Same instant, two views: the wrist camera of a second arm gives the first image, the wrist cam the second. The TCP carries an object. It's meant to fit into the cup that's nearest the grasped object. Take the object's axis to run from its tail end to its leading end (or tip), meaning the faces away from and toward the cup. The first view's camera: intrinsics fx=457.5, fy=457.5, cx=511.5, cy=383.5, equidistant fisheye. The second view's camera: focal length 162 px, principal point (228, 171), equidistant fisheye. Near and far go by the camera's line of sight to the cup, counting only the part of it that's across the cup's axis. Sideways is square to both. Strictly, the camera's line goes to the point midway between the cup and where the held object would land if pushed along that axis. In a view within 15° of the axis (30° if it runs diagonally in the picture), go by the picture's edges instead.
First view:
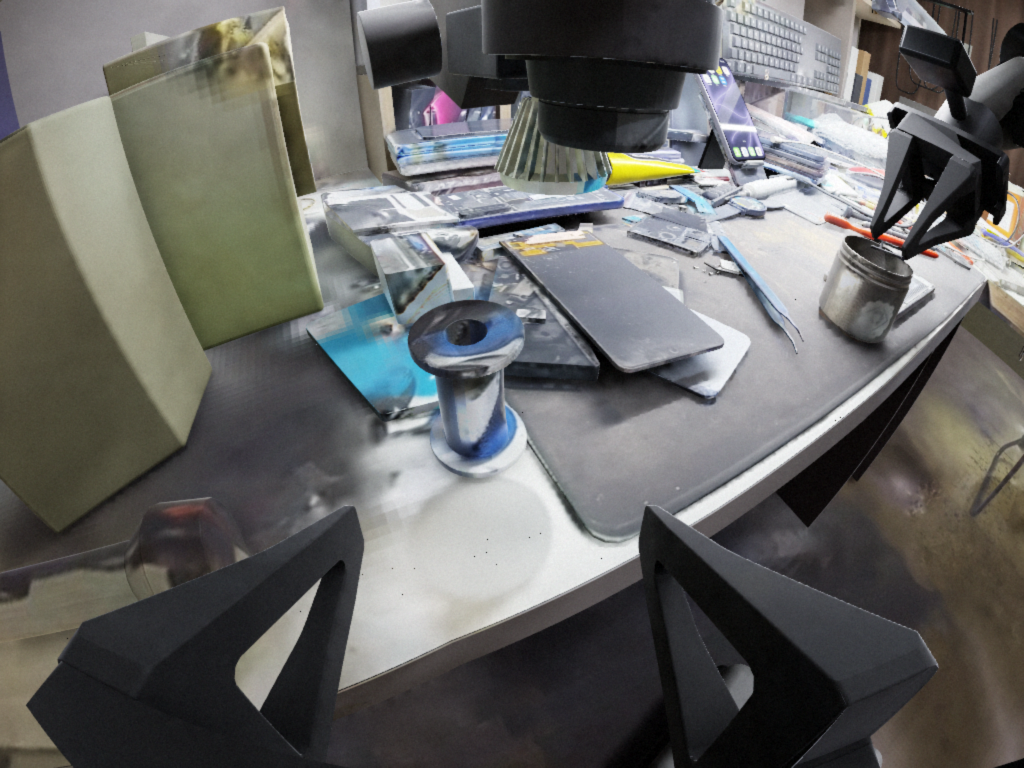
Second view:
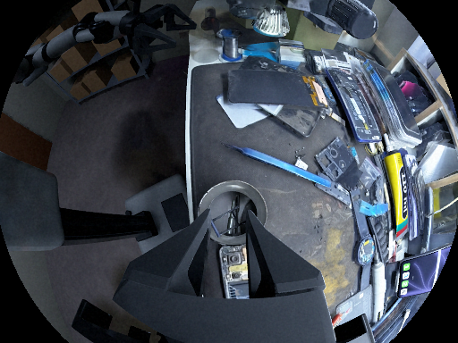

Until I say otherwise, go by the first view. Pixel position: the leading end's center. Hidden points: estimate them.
(888, 249)
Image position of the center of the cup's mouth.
(878, 254)
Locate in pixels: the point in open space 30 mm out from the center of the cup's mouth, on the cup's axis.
(892, 215)
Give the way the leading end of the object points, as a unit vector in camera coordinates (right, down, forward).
[0.23, 0.67, 0.71]
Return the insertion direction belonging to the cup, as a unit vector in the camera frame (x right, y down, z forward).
[0.01, 0.74, 0.68]
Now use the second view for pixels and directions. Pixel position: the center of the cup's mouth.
(232, 213)
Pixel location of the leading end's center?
(228, 221)
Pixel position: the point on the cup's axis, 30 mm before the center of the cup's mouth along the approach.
(232, 213)
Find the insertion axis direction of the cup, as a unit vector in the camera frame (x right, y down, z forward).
[0.02, 0.27, 0.96]
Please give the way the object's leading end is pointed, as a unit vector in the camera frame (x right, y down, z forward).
[0.01, 0.47, 0.88]
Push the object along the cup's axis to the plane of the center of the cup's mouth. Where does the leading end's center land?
(228, 221)
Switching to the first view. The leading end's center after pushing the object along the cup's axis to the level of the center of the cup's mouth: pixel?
(885, 256)
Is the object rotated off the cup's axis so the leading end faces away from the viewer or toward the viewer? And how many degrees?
12 deg away
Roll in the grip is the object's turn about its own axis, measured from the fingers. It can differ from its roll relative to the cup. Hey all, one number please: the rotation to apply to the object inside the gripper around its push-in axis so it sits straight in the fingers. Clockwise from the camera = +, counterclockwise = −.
30°
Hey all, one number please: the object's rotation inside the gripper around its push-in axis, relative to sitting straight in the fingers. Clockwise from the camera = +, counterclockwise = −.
-30°
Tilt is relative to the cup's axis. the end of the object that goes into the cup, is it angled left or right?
right
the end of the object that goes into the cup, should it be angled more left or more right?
left
